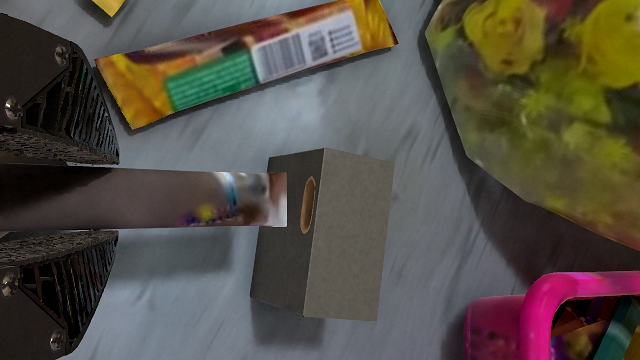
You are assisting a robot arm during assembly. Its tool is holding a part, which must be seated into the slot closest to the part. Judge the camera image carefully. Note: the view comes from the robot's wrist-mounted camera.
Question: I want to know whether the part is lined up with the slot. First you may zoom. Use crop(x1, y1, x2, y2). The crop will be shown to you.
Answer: crop(60, 10, 380, 330)
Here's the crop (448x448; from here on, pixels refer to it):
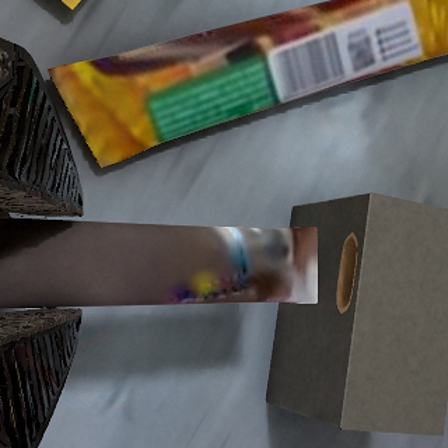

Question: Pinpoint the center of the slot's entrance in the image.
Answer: (346, 272)

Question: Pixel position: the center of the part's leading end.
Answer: (317, 265)

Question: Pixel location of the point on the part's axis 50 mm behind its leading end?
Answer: (156, 263)

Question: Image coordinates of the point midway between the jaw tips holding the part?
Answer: (64, 262)

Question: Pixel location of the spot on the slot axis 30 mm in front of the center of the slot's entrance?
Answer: (259, 258)

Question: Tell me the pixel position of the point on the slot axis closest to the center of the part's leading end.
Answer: (296, 264)

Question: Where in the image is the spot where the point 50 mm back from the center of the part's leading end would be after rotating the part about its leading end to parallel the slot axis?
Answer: (147, 236)

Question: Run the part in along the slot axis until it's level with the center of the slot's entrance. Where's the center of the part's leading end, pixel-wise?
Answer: (369, 273)

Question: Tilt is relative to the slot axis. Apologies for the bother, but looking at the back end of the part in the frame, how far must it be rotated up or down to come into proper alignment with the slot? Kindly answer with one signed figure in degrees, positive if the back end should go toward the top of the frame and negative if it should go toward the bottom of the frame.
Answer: +7.4°

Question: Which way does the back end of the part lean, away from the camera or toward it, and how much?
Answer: Toward the camera, 10.3 degrees.

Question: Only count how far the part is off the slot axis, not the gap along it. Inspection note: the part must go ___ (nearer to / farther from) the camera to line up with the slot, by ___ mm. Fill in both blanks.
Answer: Farther from, 14.6 mm
